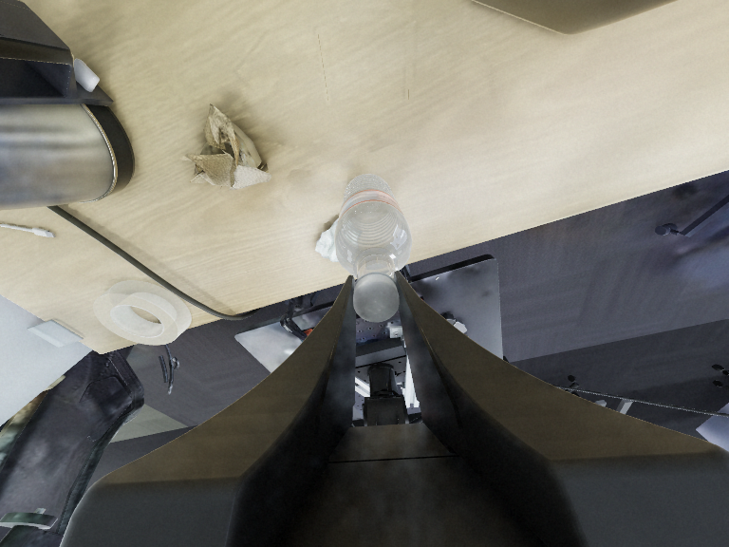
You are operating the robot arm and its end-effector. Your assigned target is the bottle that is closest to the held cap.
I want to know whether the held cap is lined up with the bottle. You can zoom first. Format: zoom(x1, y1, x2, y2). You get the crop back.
zoom(330, 250, 430, 350)
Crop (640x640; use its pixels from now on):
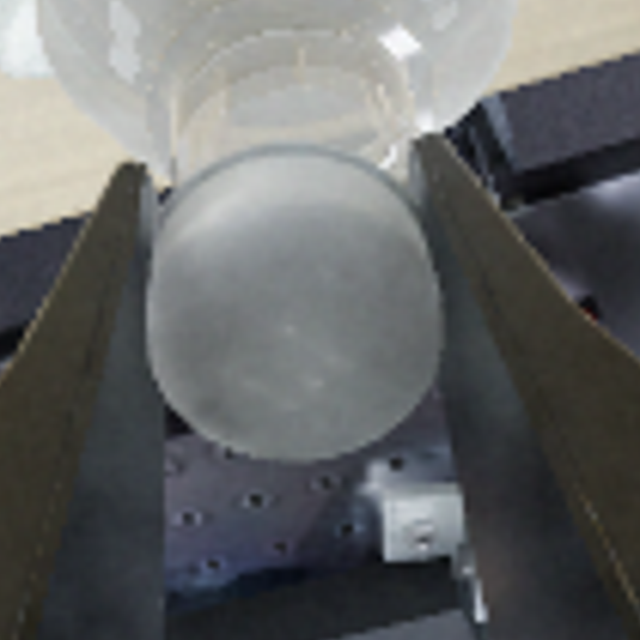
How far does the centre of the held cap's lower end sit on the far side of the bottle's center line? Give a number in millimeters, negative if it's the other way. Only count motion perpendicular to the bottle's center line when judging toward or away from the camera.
+5.7
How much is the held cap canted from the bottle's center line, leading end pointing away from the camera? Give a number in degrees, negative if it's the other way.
+14.3
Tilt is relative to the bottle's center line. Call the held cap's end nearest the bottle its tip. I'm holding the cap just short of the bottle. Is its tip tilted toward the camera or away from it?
Away from the camera.
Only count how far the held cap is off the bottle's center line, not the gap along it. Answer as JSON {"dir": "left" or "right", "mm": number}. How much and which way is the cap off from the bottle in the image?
{"dir": "left", "mm": 1.9}
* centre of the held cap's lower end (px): (290, 279)
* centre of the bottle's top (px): (299, 175)
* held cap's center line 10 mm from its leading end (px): (293, 327)
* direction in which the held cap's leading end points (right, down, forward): [0.01, -0.34, 0.94]
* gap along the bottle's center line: 8.9 mm
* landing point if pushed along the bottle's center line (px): (284, 223)
